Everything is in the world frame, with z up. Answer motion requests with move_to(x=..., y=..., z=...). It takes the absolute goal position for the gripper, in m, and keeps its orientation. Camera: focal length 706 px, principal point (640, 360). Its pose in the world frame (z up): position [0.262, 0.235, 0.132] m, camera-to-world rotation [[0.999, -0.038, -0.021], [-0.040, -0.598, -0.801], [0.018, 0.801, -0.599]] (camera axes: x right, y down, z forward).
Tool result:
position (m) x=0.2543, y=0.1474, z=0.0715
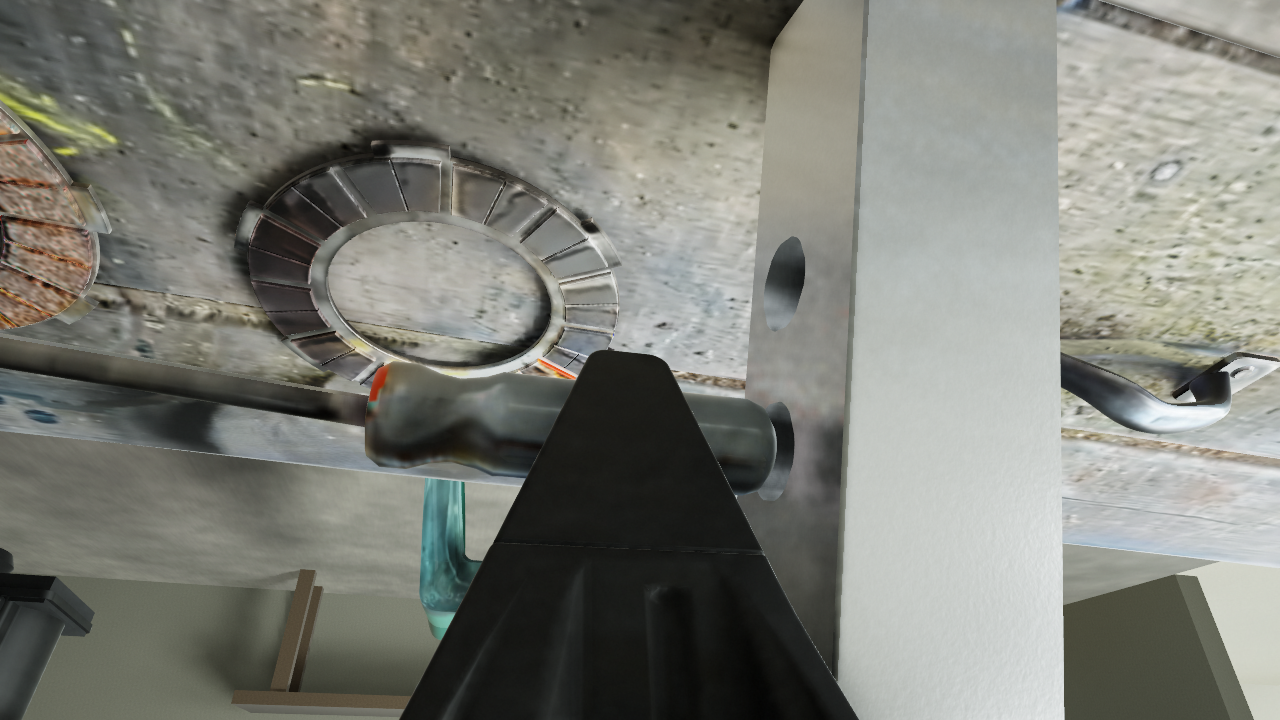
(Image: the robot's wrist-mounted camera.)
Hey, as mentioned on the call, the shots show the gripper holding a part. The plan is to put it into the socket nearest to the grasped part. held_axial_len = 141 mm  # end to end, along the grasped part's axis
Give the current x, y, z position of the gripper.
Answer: x=0.2543, y=0.1474, z=0.0715
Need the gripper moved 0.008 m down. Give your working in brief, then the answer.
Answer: Now at x=0.2543, y=0.1474, z=0.0715
Move by x=0.0000, y=0.0000, z=-0.0080
x: 0.2543 + 0.0000 = 0.2543
y: 0.1474 + 0.0000 = 0.1474
z: 0.0715 - 0.0080 = 0.0635
Answer: move_to(x=0.2543, y=0.1474, z=0.0635)
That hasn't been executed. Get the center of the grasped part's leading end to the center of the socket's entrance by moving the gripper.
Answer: move_to(x=0.2560, y=0.1436, z=0.0693)
